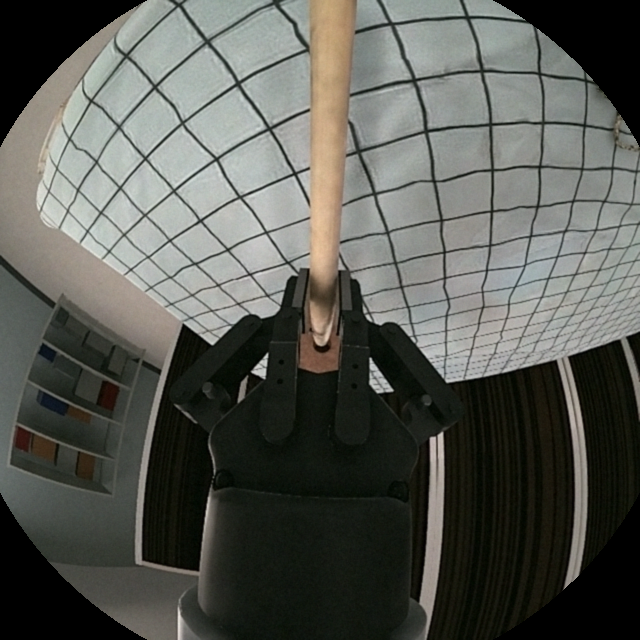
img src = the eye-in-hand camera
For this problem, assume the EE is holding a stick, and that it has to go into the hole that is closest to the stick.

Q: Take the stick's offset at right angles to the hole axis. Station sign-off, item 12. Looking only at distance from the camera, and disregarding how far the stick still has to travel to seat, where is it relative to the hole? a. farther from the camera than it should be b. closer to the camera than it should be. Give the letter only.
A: b
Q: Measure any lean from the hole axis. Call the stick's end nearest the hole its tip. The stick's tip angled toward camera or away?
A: toward
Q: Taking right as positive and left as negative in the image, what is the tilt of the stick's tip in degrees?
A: -2°
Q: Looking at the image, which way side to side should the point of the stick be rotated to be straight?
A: Right
